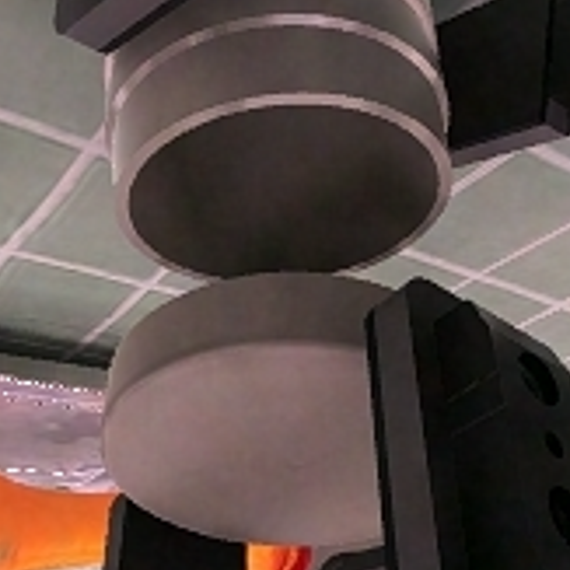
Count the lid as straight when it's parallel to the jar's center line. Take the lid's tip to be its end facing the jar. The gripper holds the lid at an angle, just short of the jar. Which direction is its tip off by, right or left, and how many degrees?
Right, 4.6 degrees
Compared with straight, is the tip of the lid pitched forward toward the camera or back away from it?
The tip is pitched back away from the camera.
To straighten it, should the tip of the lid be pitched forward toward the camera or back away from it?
The tip should be pitched forward toward the camera.
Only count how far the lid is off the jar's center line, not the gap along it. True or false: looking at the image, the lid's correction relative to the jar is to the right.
True
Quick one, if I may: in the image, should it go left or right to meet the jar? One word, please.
right
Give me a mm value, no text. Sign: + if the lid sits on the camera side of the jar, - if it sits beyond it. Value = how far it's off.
-16.3
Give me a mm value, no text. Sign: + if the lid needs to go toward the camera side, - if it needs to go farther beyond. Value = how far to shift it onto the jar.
16.3
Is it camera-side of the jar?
No.
